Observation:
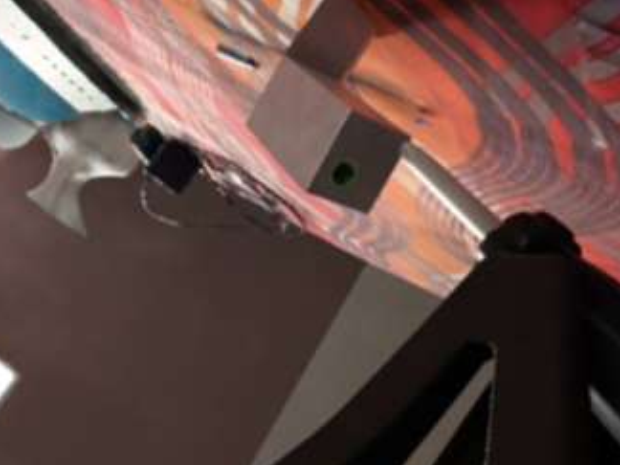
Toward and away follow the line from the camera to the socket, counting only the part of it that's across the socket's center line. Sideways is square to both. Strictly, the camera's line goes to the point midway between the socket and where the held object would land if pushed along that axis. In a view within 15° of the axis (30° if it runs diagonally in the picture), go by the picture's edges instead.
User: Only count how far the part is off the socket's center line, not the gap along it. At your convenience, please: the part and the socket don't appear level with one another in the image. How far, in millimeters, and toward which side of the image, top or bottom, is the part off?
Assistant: Toward the top, 13.2 mm

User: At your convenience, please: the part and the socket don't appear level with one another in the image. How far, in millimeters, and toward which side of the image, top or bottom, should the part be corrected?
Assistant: Toward the bottom, 13.2 mm

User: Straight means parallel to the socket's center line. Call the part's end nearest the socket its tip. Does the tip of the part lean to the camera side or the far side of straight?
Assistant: It leans to the far side, by 7°.

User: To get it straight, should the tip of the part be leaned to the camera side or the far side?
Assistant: Lean it 7° to the camera side.

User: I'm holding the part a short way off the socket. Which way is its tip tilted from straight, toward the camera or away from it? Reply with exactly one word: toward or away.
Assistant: away
